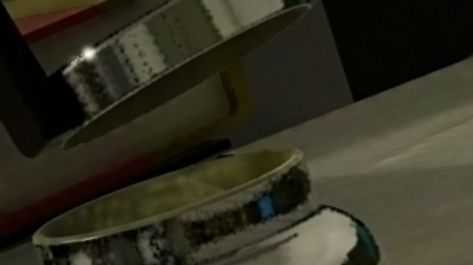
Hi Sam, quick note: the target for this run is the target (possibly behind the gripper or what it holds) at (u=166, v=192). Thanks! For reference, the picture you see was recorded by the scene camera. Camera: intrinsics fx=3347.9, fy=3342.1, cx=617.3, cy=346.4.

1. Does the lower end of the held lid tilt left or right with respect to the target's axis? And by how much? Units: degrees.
12° right

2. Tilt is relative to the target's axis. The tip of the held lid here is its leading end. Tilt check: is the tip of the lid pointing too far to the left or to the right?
right

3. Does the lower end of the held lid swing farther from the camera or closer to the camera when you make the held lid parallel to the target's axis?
Farther

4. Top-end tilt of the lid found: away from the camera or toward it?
The top end is tilted 11° away from the camera.

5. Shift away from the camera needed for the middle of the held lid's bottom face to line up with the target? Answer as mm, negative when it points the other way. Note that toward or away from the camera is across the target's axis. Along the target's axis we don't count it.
-14.1

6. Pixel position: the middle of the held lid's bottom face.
[186, 77]

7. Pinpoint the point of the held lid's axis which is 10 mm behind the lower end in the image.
[163, 37]

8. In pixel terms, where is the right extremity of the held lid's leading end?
[311, 5]

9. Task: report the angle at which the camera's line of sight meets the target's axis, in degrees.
82

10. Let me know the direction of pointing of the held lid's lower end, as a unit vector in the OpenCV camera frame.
[0.50, 0.86, 0.05]

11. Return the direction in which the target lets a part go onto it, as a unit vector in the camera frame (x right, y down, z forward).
[0.28, 0.93, 0.22]

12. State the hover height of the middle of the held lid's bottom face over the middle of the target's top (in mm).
20.9

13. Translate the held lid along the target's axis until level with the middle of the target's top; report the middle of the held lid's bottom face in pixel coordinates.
[216, 167]

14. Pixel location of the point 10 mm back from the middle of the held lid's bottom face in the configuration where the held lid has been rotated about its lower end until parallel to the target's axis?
[172, 33]
